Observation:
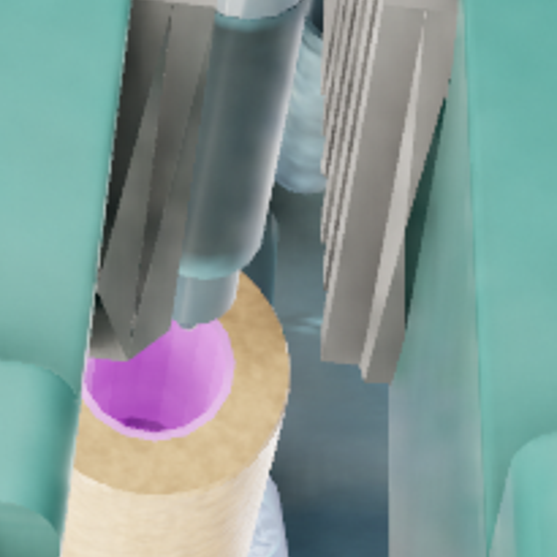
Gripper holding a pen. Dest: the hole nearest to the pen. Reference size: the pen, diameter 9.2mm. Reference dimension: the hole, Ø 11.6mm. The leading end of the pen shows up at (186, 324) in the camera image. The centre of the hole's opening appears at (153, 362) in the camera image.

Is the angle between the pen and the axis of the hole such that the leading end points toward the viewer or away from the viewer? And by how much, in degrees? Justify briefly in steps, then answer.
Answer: If it were straight, the pen would be seen about 26° from end-on
It's seen about 31° from end-on
Its tail end leans 31 - 26 = 5° away from the viewer, so its leading end points toward the viewer
Answer: 5° toward
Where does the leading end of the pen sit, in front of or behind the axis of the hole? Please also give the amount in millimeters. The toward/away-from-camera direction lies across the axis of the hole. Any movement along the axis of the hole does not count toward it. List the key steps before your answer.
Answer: Leading end at (186, 324), hole at (153, 362)
Gap along the axis ≈ 6.3 mm
Pushed straight in, it lands at (179, 359)
Its miss has a component of 7.3 px away from the viewer
Scale that way ≈ 11.75 px/mm
Offset = 7.3 / 11.75 = 0.6 mm
Answer: 0.6 mm behind
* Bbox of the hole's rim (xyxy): [80, 294, 226, 432]
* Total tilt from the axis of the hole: 5°
